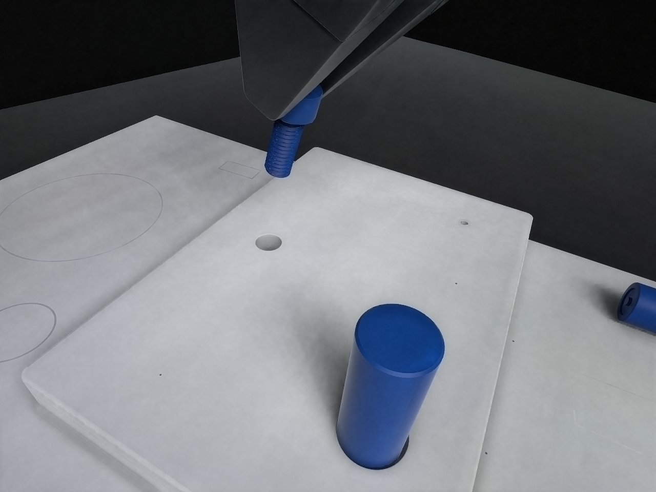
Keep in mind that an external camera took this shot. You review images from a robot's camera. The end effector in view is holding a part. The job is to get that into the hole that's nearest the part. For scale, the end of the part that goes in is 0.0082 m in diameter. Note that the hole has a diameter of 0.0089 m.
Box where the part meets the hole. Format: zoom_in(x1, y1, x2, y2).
zoom_in(120, 70, 350, 300)
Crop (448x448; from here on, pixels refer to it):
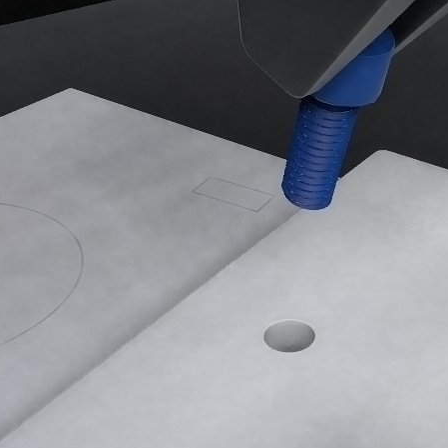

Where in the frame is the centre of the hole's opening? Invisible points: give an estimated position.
[289, 335]

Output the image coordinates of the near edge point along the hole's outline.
[289, 351]

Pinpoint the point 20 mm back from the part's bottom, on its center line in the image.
[333, 82]

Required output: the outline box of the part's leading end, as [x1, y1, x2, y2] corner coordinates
[280, 176, 332, 210]

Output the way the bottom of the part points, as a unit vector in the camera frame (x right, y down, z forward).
[-0.28, 0.64, 0.72]

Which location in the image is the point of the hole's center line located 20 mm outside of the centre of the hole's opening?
[287, 241]

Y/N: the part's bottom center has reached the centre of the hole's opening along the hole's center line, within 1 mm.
no

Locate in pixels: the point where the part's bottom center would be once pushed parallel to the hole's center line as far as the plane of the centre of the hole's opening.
[307, 337]

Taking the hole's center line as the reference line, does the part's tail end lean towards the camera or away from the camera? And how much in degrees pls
towards, 10°

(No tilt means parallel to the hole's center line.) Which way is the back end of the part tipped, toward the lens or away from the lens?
Toward the lens

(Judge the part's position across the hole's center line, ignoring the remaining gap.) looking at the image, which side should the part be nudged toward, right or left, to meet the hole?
left

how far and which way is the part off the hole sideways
3.2 mm right

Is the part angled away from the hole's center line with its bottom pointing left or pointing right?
left

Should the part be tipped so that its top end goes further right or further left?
left

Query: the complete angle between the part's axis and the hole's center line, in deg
14°
